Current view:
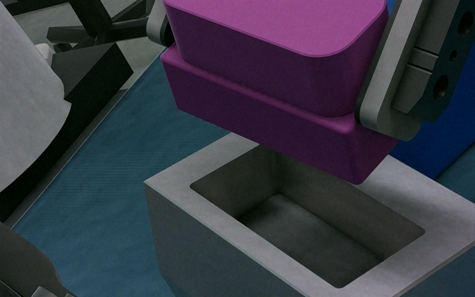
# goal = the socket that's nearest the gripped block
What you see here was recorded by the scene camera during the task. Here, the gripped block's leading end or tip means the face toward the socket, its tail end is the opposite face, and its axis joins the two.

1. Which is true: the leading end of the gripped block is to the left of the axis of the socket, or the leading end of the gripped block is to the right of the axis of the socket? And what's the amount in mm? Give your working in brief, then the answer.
Leading end at (298, 108), socket at (303, 207)
Gap along the axis ≈ 32.4 mm
Pushed straight in, it lands at (307, 204)
Its miss has a component of 4.2 px to the right
Scale that way ≈ 3.61 px/mm
Offset = 4.2 / 3.61 = 1.2 mm
So: 1.2 mm right

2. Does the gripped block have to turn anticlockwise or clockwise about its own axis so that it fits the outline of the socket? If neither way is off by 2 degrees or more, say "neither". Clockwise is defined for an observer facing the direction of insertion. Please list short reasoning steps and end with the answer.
Across its leading end, its midline runs from (262, 146) to (333, 72)
Matched to the socket, that would run from (255, 142) to (340, 75)
So it's rolled about 10° anticlockwise
So: Clockwise

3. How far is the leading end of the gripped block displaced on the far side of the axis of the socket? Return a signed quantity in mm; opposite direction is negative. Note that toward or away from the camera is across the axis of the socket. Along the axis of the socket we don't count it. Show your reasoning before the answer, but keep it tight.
Leading end at (298, 108), socket at (303, 207)
Gap along the axis ≈ 32.4 mm
Pushed straight in, it lands at (307, 204)
Its miss has a component of 2.6 px further from the camera
Scale that way ≈ 2.23 px/mm
Offset = 2.6 / 2.23 = 1.2 mm
So: +1.2

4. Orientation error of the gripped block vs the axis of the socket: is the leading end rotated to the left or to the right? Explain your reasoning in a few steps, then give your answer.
Leading end at (298, 108)
30 mm back along its center line: (276, 22)
If it were straight, that would be at (289, 10)
The difference has a component of 14.0 px to the left
At about 4.0 px/mm, that's 14.0 / 4.0 = 3.5 mm
Its tail end leans asin(3.5 / 30) = 7° that way, so its leading end points to the right
So: Right

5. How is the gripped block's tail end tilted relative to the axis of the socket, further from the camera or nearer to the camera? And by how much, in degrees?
8 degrees nearer

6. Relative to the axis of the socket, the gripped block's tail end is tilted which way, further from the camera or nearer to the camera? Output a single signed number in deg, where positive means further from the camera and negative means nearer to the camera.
-8
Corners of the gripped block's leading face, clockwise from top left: (174, 108), (245, 39), (430, 108), (359, 187)
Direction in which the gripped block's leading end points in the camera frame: [0.21, 0.70, 0.68]
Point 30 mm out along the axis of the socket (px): (294, 119)
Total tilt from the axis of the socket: 11 degrees
